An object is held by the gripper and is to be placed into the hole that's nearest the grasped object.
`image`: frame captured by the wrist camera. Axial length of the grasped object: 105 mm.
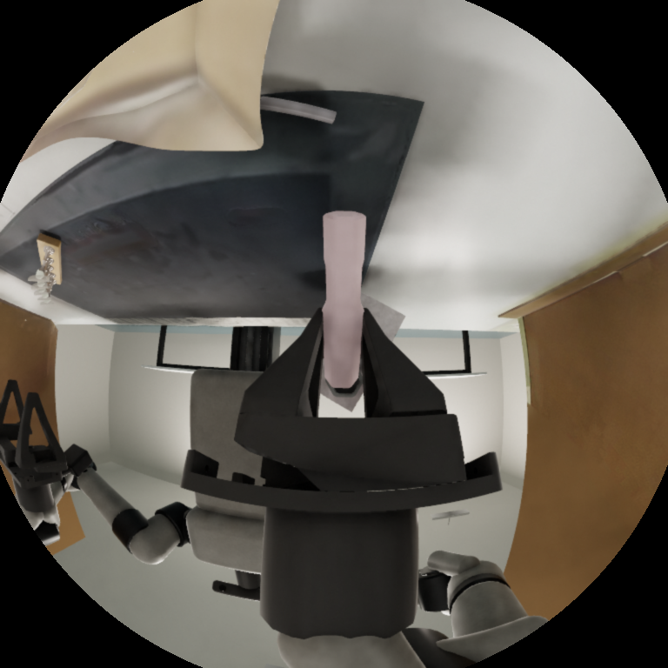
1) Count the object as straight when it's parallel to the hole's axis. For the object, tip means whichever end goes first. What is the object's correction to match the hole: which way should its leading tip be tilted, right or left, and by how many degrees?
Right, 3 degrees
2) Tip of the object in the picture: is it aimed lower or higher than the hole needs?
lower
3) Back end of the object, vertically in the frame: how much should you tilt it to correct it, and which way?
40°, down
